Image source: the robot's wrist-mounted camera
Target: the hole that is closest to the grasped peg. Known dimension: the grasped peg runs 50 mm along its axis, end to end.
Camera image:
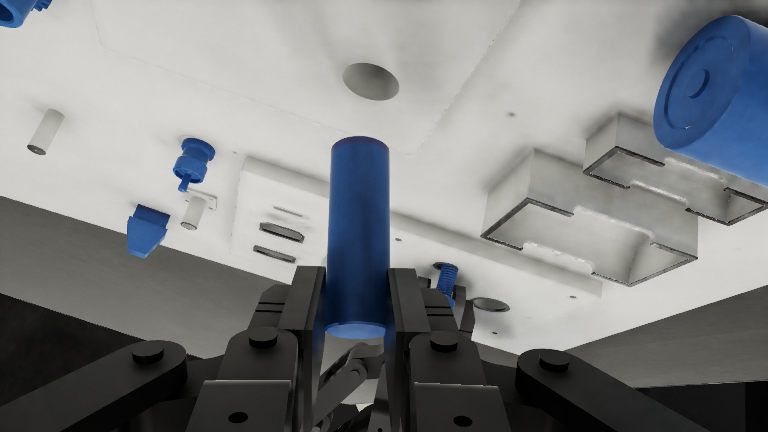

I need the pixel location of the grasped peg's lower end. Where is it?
[360, 149]

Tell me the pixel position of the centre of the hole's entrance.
[370, 82]

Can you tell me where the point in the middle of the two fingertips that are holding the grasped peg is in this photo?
[354, 316]

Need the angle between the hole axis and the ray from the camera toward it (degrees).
54°

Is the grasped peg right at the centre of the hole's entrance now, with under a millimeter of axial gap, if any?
no

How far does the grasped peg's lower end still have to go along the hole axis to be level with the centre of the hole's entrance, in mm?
22.6 mm

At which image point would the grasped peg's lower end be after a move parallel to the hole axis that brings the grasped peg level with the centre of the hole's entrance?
[379, 84]

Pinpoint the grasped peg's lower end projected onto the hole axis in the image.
[351, 148]

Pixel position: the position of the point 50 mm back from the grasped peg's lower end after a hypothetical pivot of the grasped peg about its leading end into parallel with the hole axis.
[310, 323]

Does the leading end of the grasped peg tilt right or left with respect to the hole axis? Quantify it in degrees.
left, 13°

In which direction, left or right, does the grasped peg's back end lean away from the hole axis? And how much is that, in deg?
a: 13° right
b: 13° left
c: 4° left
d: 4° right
a

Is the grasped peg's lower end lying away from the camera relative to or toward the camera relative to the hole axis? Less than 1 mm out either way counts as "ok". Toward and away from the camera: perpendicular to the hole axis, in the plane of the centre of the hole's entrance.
ok

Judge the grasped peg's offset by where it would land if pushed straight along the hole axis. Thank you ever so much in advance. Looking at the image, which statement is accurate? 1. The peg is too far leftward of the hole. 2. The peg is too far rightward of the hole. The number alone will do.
2

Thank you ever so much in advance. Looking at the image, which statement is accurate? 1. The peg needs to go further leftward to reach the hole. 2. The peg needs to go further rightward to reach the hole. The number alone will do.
1

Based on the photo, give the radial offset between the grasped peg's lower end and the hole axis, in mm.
2.5 mm
